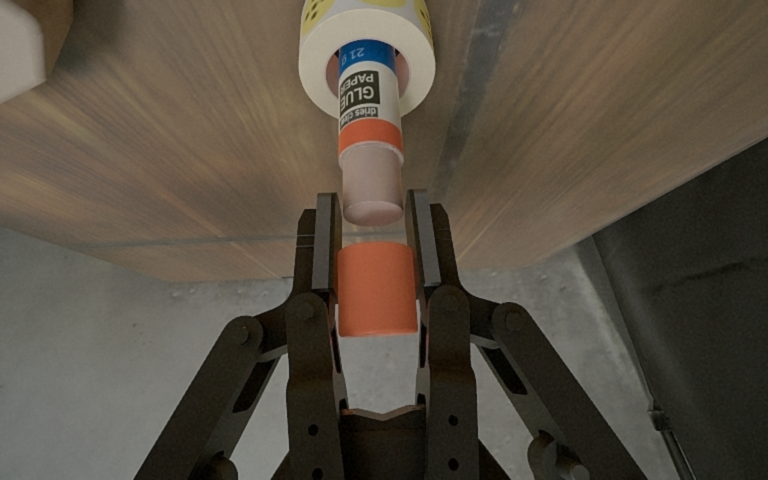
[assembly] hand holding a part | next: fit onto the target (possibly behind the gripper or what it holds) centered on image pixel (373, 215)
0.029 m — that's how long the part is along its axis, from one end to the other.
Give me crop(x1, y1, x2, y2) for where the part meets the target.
crop(260, 150, 510, 400)
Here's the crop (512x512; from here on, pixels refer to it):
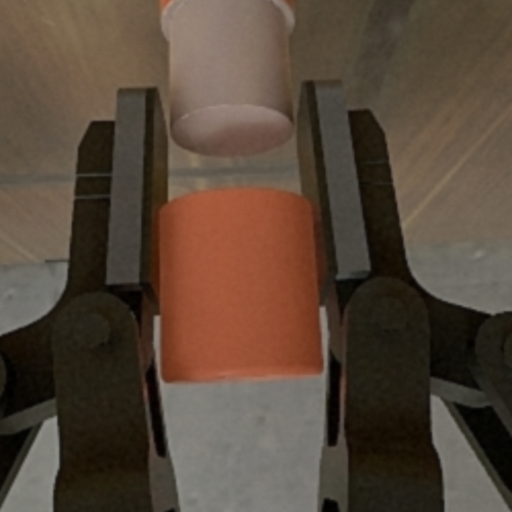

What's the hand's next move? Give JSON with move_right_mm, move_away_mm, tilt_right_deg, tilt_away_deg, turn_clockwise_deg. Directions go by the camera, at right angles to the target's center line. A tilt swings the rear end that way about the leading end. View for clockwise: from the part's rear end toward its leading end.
{"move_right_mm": 0.0, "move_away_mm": 3.1, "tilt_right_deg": 0, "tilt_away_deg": -1, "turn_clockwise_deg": 0}
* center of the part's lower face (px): (235, 211)
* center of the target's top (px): (232, 133)
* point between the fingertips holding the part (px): (232, 138)
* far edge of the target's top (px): (233, 157)
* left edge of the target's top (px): (169, 136)
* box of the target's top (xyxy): [169, 105, 295, 157]
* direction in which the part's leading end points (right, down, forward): [-0.05, -0.94, 0.32]
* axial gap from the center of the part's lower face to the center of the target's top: 16.5 mm
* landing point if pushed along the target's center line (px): (232, 127)
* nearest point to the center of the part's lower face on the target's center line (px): (235, 216)
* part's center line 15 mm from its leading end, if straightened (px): (239, 295)
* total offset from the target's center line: 3.1 mm
